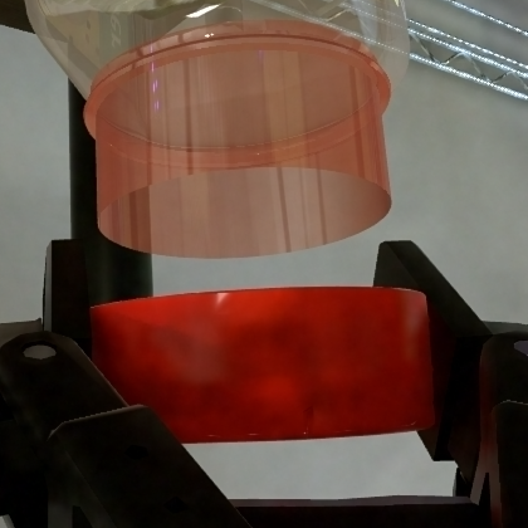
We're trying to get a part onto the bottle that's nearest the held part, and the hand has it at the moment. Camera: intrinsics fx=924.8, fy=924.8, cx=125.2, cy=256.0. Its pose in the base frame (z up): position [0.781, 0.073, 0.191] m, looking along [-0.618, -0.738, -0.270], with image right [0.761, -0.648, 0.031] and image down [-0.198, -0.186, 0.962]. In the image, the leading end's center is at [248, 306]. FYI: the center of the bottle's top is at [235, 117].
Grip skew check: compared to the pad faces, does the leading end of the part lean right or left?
left
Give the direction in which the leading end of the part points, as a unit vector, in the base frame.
[0.07, 0.10, -0.99]
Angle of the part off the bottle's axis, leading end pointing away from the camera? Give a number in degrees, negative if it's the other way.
-7
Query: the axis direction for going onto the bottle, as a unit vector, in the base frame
[0.00, 0.00, -1.00]
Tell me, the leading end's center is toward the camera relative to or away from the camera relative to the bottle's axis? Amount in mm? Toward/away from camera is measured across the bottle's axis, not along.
toward, 0.1 mm
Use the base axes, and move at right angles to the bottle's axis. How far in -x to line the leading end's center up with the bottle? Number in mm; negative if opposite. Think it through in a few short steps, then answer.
Move right ≈ 0.0 mm, along [0.84, -0.54, 0.00]
Move away from the camera ≈ 0.1 mm, along [-0.54, -0.84, 0.00]
x: 0.0 × 0.84 + 0.1 × -0.54 = -0.1 mm
So: 0.1
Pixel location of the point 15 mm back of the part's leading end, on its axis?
[253, 400]
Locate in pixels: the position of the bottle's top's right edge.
[392, 104]
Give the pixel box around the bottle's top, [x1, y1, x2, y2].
[85, 43, 391, 171]
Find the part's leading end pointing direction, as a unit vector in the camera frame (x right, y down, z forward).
[-0.04, -0.99, 0.15]
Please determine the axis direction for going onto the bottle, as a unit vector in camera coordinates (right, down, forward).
[-0.03, -0.96, 0.27]
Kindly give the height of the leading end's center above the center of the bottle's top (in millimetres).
33.3 mm
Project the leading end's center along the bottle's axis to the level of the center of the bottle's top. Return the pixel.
[235, 117]
